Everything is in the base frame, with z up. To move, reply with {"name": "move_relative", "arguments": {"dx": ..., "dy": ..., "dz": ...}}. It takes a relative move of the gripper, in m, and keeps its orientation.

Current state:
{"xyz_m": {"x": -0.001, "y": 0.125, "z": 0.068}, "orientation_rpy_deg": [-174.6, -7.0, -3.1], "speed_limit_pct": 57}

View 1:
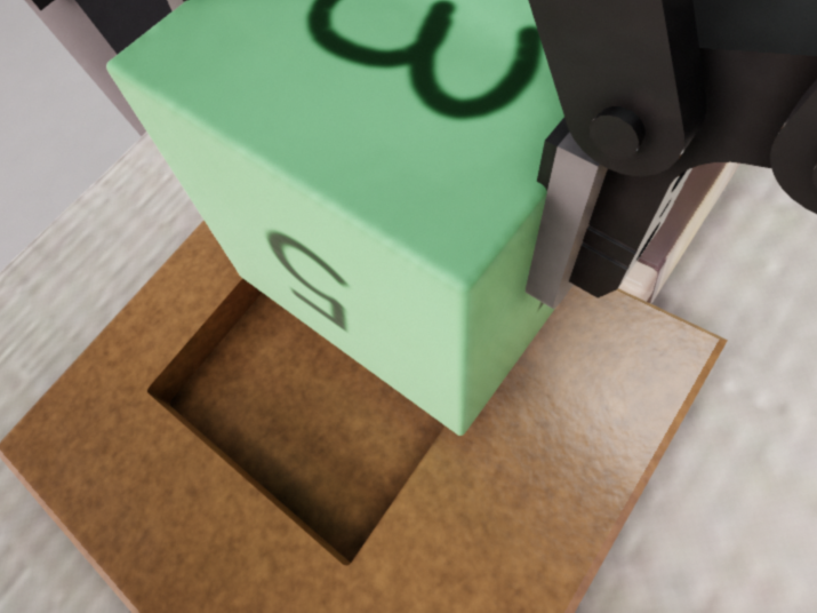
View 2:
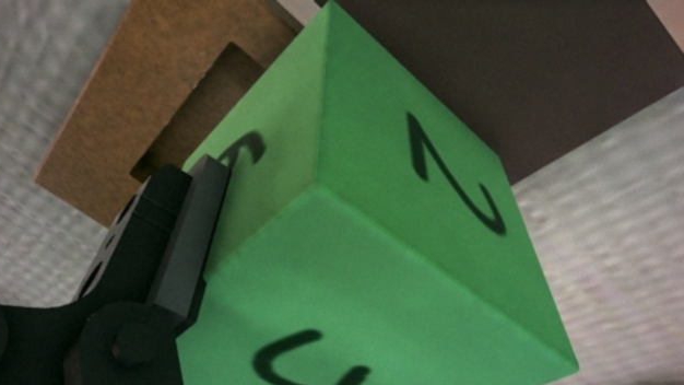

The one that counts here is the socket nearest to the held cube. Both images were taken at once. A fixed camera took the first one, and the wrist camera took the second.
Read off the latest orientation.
[-174.6, -7.0, -3.1]

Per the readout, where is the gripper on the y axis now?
0.125 m

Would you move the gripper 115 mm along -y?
{"name": "move_relative", "arguments": {"dx": 0.000, "dy": -0.115, "dz": 0.000}}

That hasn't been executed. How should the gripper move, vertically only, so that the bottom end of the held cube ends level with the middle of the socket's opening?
{"name": "move_relative", "arguments": {"dx": 0.000, "dy": 0.000, "dz": -0.008}}
